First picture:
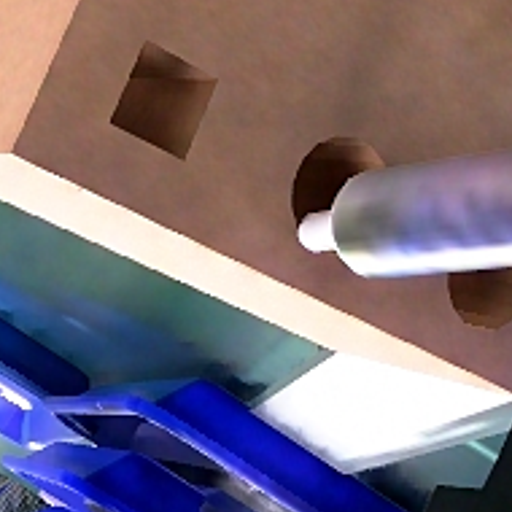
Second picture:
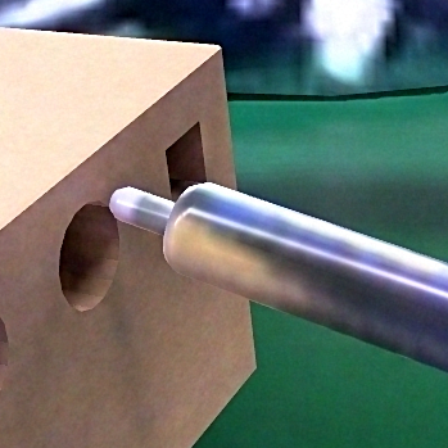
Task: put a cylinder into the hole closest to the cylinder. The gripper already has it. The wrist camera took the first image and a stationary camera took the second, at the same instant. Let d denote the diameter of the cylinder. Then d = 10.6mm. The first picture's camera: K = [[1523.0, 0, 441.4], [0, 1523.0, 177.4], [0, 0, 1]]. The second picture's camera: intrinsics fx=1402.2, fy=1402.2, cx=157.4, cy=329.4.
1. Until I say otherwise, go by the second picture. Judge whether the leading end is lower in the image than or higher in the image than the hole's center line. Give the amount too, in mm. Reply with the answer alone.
higher, 6.8 mm

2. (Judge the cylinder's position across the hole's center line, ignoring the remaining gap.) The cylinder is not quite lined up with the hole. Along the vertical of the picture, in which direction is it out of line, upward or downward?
Upward

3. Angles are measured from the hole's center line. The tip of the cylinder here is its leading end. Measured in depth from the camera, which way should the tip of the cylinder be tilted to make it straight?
Away from the camera

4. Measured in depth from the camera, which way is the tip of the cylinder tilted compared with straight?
Toward the camera
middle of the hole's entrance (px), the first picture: (341, 195)
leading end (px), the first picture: (307, 233)
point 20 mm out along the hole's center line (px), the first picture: (460, 209)
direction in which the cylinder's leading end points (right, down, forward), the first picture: [-0.69, 0.11, 0.71]
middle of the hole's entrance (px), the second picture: (90, 256)
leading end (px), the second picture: (115, 200)
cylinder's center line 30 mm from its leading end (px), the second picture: (354, 285)
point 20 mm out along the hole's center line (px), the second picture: (244, 282)
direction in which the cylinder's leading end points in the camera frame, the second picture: [-0.86, -0.34, 0.38]
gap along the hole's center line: 2.2 mm
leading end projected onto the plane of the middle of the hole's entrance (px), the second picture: (99, 198)
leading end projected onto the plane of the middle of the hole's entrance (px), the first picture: (296, 231)

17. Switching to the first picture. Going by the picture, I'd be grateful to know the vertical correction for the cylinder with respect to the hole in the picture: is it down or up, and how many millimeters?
Up, 4.4 mm

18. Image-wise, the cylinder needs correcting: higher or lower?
Higher
